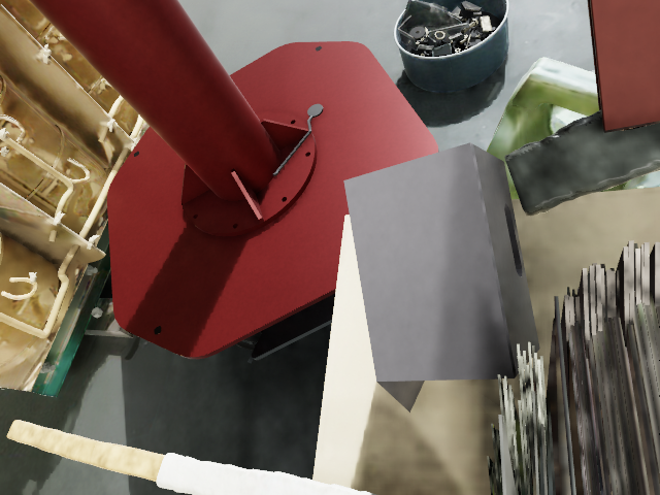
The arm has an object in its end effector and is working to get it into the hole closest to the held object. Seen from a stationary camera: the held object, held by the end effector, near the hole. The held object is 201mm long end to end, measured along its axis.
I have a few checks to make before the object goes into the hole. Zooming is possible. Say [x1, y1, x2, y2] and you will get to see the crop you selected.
[330, 60, 660, 390]
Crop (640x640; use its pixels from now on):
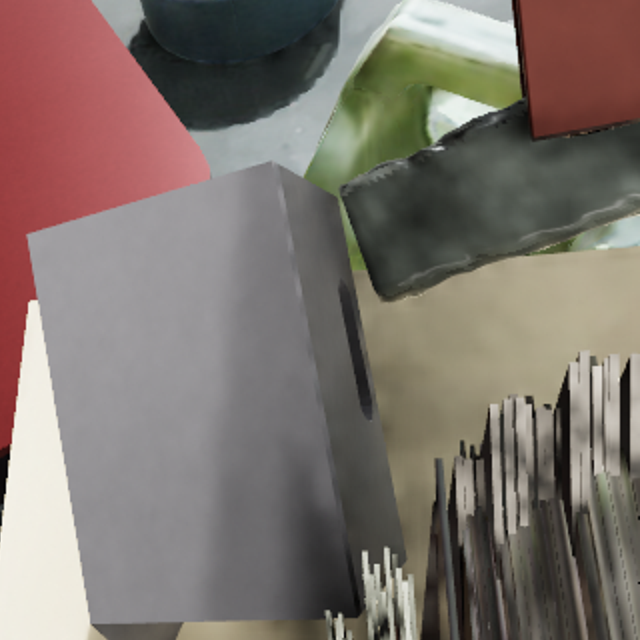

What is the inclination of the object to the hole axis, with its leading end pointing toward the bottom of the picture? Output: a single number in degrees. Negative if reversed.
+9

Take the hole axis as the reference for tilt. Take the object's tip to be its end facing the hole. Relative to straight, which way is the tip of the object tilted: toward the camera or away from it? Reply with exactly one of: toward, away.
toward

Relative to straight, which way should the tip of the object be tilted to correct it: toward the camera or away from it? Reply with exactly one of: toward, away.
away

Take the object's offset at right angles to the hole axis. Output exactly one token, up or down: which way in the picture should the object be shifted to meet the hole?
down

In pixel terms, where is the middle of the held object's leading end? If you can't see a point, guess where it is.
[357, 246]

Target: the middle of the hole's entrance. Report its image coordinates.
[355, 349]

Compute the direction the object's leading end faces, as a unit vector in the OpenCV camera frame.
[-0.82, 0.34, 0.47]

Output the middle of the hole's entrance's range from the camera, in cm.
16.2 cm

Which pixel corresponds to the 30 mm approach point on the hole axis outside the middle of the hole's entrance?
[565, 312]

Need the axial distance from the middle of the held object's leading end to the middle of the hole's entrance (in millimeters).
3.2

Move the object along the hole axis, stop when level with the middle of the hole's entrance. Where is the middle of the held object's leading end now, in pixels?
[337, 251]

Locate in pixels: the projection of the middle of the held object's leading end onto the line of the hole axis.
[376, 345]
